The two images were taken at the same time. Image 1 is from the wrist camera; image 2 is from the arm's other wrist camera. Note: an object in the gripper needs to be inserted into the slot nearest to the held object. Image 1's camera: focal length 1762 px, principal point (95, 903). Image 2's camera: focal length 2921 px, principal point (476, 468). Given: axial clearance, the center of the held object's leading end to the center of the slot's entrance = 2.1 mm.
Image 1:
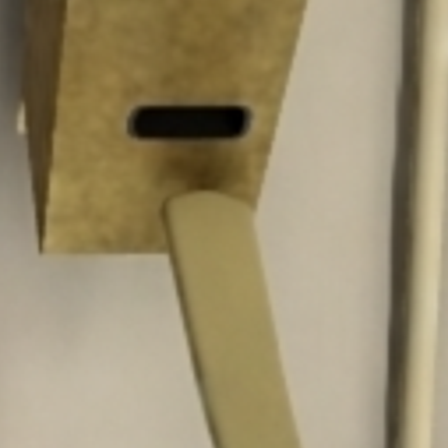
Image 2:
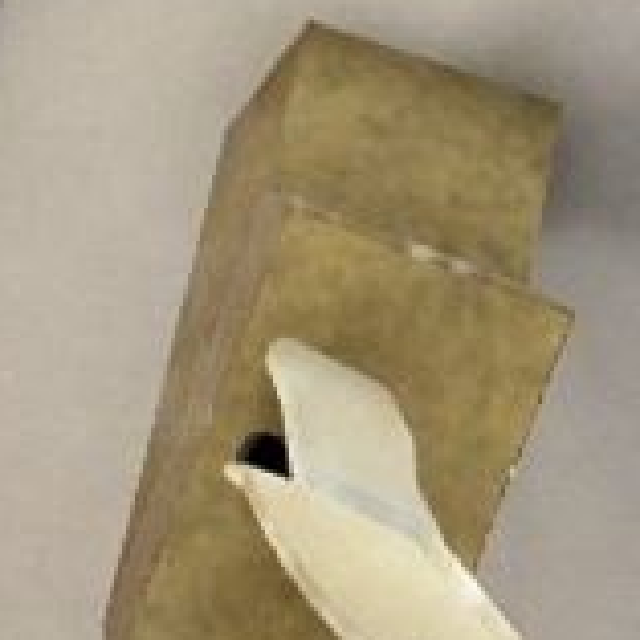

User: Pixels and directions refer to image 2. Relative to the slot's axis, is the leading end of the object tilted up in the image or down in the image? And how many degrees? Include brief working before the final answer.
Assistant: Leading end at (327, 375)
50 mm back along its center line: (378, 467)
If it were straight, that would be at (386, 455)
The difference has a component of 11.9 px down in the image
At about 13.66 px/mm, that's 11.9 / 13.66 = 0.9 mm
Its tail end leans asin(0.9 / 50) = 1° that way, so its leading end points up in the image
So: Up, 1 degree
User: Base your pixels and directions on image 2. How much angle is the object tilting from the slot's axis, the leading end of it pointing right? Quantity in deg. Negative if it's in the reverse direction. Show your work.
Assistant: Leading end at (327, 375)
50 mm back along its center line: (378, 467)
If it were straight, that would be at (386, 455)
The difference has a component of 8.2 px left
At about 13.75 px/mm, that's 8.2 / 13.75 = 0.6 mm
Its tail end leans asin(0.6 / 50) = 1° that way, so its leading end points right
So: 1
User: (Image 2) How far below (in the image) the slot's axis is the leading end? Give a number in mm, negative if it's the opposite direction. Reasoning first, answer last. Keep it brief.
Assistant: Leading end at (327, 375), slot at (316, 481)
Gap along the axis ≈ 2.1 mm
Pushed straight in, it lands at (325, 372)
Its miss has a component of 108.9 px up in the image
Scale that way ≈ 11.0 px/mm
Offset = 108.9 / 11.0 = 9.9 mm
So: -9.9
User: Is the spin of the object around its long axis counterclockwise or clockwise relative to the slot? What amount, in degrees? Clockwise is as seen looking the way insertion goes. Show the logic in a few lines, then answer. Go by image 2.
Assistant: Across its leading end, its midline runs from (319, 390) to (335, 359)
Matched to the slot, that would run from (320, 391) to (333, 358)
So it's rolled about 6° clockwise
So: Clockwise, 6 degrees
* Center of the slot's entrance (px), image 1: (189, 122)
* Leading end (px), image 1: (202, 194)
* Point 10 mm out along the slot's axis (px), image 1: (199, 186)
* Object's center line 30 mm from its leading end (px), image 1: (235, 386)
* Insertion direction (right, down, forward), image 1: [-0.10, -0.92, 0.37]
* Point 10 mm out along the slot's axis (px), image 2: (326, 498)
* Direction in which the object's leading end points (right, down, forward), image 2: [-0.12, -0.17, 0.98]
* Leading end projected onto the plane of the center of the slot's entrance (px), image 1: (200, 181)
